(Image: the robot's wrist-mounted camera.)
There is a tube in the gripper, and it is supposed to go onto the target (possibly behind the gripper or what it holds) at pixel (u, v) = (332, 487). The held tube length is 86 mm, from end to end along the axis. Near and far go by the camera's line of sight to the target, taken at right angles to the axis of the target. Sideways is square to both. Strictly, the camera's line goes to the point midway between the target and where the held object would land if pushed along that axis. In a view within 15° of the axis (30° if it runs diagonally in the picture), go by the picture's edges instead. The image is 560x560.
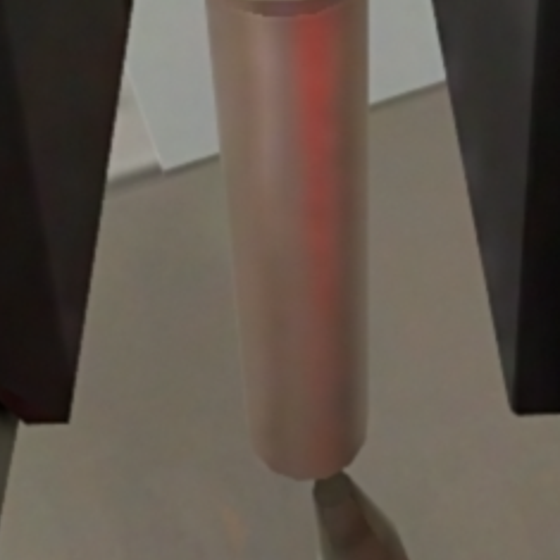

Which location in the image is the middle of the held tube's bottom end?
[307, 420]

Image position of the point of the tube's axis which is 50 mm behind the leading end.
[290, 58]

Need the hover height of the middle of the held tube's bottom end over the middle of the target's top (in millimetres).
5.6 mm

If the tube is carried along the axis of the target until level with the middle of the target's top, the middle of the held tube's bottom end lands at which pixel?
[320, 452]

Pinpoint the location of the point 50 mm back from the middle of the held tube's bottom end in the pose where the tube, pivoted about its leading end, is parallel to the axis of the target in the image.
[153, 55]

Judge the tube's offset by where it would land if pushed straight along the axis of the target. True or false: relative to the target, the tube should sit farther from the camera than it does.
False

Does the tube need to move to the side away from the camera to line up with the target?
No

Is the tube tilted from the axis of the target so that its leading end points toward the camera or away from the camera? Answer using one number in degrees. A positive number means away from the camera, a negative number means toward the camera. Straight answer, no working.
7

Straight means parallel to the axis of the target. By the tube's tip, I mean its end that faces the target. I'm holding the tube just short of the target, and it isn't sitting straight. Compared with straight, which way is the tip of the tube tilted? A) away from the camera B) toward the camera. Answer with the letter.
A

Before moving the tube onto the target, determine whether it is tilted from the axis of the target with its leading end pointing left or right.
Left
